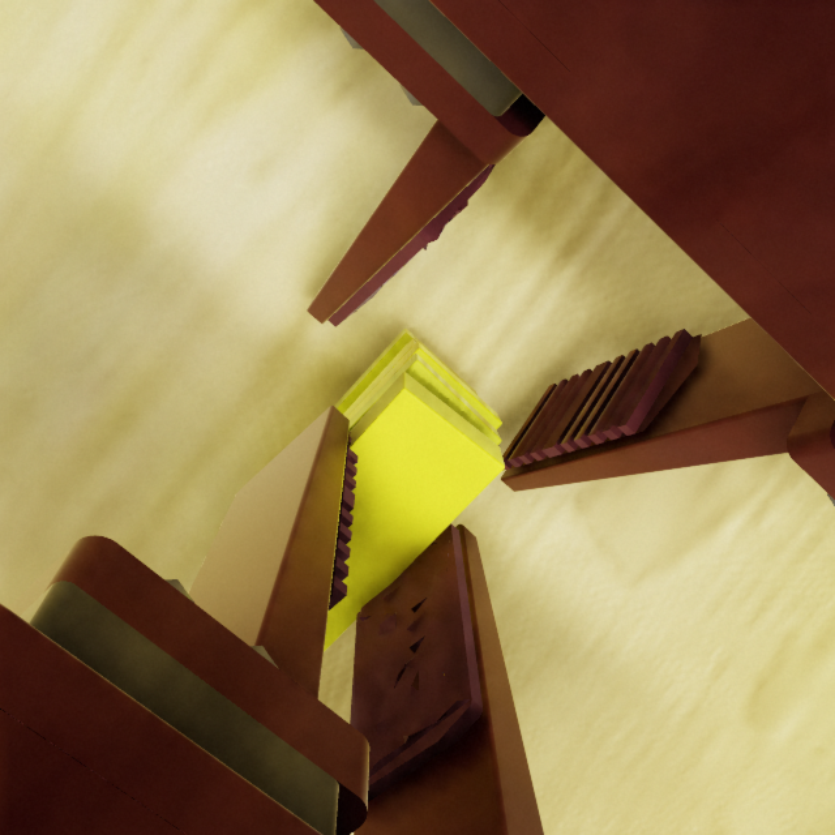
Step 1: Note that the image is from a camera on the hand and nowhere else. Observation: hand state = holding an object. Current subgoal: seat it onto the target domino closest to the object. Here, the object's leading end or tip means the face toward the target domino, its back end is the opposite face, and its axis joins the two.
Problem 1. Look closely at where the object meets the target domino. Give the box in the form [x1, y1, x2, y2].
[120, 240, 600, 720]
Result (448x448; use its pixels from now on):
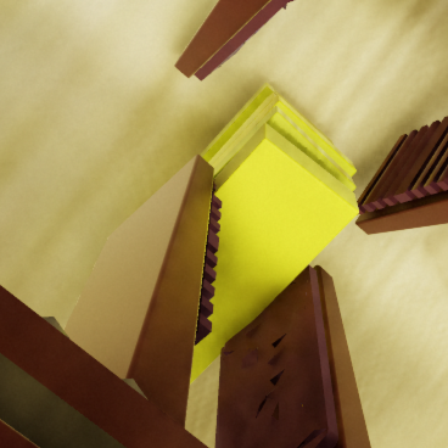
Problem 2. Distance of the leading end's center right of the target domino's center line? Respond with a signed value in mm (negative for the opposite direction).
-0.8
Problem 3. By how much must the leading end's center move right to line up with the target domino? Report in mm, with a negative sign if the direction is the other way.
+0.8
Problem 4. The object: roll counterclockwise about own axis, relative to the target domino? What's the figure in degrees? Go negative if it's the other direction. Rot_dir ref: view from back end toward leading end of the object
+4
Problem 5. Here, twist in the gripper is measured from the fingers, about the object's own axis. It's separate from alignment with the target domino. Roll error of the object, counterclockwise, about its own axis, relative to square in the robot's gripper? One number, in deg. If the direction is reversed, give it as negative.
+6
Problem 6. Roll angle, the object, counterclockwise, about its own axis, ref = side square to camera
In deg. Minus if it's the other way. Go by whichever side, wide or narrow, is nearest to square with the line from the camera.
-36
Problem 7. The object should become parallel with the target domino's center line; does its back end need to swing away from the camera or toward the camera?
Toward
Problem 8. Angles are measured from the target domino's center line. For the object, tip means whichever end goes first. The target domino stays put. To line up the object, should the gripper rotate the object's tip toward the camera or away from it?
Rotate the tip 10° away from the camera.
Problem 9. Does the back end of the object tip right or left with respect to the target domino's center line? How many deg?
0°
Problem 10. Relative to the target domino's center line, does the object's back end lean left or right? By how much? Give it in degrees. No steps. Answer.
0°
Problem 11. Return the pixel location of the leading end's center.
x=225, y=250
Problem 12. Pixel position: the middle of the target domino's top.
x=230, y=237
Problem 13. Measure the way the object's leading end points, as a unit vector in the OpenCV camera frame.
[-0.02, -0.39, 0.92]
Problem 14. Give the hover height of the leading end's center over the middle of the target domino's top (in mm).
6.3
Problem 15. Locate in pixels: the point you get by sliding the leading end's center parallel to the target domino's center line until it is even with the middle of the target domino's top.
x=225, y=238
